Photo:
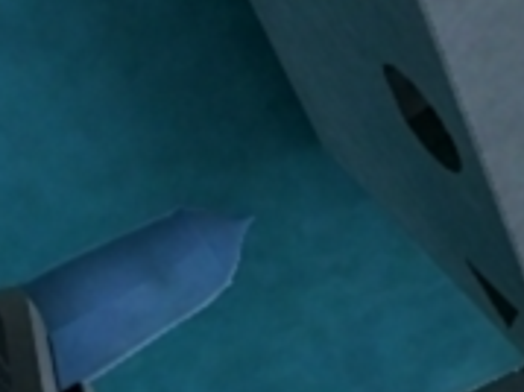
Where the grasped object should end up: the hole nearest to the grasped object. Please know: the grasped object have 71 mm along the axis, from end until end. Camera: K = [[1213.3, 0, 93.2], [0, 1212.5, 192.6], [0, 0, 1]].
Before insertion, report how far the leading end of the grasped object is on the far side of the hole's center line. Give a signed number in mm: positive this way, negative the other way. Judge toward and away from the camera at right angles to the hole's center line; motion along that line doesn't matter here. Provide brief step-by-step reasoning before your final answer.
Leading end at (256, 215), hole at (421, 119)
Gap along the axis ≈ 26.3 mm
Pushed straight in, it lands at (408, 112)
Its miss has a component of 7.0 px away from the camera
Scale that way ≈ 1.58 px/mm
Offset = 7.0 / 1.58 = 4.4 mm
Answer: 4.4
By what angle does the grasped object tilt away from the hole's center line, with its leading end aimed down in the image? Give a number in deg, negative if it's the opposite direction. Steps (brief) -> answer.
Leading end at (256, 215)
30 mm back along its center line: (77, 319)
If it were straight, that would be at (84, 330)
The difference has a component of 13.3 px up in the image
At about 6.92 px/mm, that's 13.3 / 6.92 = 1.9 mm
Its back end leans asin(1.9 / 30) = 4° that way, so its leading end points down in the image
Answer: 4
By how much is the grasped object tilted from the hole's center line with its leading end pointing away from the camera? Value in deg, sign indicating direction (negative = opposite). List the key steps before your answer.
If it were straight, the grasped object would be seen about 86° from end-on
It's seen about 83° from end-on
Its back end leans 86 - 83 = 3° towards the camera, so its leading end points away from the camera
Answer: 3
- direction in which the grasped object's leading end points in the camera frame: [0.86, -0.50, 0.02]
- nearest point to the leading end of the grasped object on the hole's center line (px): (265, 224)
